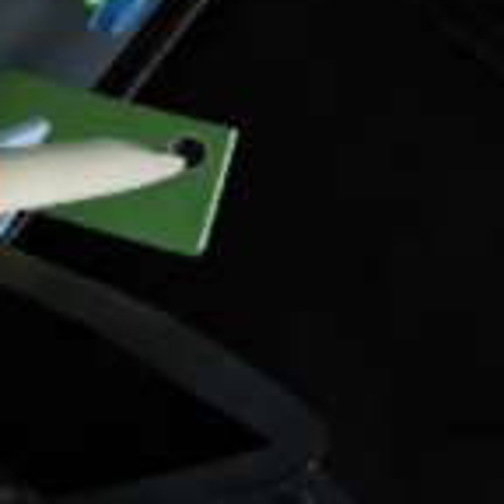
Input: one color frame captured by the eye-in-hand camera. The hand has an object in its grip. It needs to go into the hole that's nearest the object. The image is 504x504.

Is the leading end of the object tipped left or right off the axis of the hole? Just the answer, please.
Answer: right

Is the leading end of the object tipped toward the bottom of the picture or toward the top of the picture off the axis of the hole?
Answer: up

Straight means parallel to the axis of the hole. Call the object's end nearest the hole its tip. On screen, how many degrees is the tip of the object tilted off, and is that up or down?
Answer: 4°, up

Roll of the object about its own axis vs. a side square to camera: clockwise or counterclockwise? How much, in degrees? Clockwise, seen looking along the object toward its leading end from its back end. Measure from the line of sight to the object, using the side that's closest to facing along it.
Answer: clockwise, 26°

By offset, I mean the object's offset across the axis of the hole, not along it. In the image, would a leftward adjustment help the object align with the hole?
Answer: Yes

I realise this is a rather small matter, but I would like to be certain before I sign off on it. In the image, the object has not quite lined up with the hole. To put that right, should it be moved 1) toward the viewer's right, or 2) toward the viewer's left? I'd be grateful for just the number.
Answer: 2
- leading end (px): (160, 157)
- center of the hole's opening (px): (188, 153)
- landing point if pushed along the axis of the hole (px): (199, 155)
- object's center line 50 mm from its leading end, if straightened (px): (133, 158)
